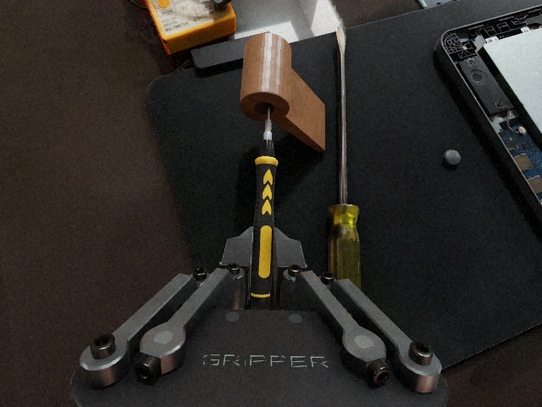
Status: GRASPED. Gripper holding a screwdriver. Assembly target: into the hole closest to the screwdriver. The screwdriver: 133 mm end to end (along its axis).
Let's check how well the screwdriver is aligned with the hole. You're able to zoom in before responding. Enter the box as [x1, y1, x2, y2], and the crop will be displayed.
[210, 60, 310, 160]
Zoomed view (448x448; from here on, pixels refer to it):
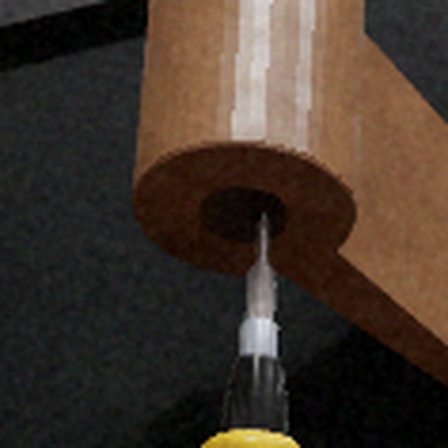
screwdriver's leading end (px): (264, 212)
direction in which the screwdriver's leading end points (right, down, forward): [0.04, -1.00, 0.08]
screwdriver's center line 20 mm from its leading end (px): (258, 347)
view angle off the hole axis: 56°
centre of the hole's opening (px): (244, 215)
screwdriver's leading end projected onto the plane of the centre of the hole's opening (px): (264, 206)
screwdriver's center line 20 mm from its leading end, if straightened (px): (257, 335)

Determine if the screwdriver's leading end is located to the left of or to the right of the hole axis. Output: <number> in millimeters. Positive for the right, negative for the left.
2.9

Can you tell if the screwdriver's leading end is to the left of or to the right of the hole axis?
right
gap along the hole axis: 0.9 mm

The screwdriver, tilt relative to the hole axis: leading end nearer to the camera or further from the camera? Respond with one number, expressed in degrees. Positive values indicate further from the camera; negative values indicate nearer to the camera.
-12

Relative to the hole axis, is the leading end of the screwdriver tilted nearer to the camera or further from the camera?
nearer

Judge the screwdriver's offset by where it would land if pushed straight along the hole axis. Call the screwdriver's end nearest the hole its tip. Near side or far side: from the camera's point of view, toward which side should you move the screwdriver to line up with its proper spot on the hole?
Far side

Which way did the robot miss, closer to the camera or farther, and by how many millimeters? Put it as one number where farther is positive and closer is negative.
-2.6 mm

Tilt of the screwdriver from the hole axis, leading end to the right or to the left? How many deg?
1° left
